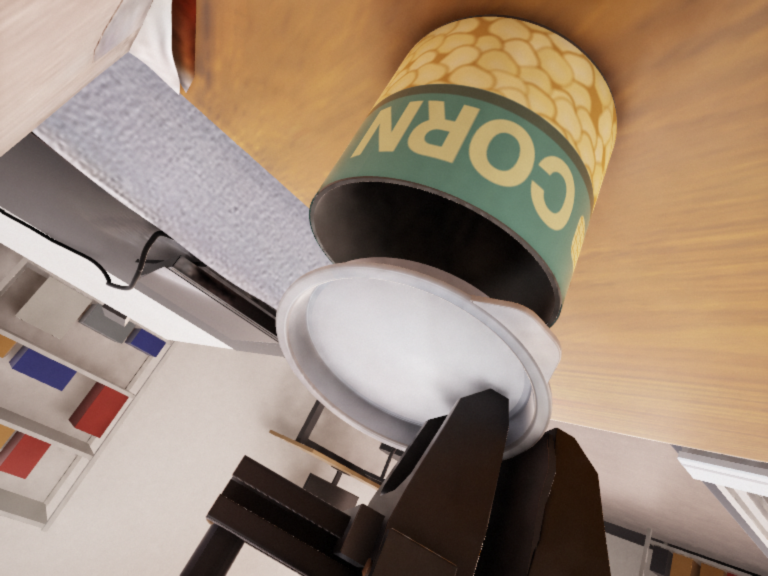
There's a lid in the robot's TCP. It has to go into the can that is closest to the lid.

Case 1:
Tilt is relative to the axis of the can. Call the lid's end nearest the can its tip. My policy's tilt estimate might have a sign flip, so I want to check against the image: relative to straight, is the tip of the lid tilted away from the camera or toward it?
The tip is tilted away from the camera.
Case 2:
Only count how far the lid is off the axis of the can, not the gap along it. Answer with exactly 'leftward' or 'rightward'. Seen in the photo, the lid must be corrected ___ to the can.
leftward
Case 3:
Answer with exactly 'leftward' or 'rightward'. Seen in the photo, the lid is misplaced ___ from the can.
rightward
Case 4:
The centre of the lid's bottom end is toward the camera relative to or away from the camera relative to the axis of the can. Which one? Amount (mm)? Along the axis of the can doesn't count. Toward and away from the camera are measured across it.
8 mm away
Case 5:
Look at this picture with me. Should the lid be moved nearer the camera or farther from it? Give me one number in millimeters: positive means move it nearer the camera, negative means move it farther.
+8 mm
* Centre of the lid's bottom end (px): (412, 353)
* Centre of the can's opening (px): (425, 273)
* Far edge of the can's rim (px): (407, 315)
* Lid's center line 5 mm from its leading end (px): (405, 369)
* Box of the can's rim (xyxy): [314, 182, 554, 339]
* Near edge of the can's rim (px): (454, 201)
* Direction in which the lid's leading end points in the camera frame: [0.38, -0.63, 0.67]
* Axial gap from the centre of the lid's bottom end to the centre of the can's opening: 18 mm
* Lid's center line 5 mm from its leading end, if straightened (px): (404, 371)
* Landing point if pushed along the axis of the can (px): (439, 295)
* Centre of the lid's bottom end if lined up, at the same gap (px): (395, 334)
